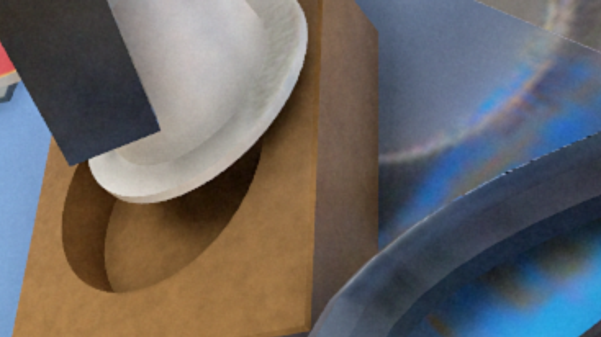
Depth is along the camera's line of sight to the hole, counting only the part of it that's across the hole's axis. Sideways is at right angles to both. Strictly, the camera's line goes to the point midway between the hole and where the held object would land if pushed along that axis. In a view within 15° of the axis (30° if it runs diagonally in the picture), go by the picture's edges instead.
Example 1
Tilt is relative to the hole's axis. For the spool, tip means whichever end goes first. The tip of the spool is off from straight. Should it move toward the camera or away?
away
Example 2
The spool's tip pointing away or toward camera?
toward
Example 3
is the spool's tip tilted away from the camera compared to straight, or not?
no
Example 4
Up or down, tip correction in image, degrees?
Up 2.7°
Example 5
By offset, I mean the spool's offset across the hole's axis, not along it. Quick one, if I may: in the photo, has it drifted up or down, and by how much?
Up, 16.9 mm
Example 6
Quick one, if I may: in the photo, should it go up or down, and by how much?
Down, 16.9 mm
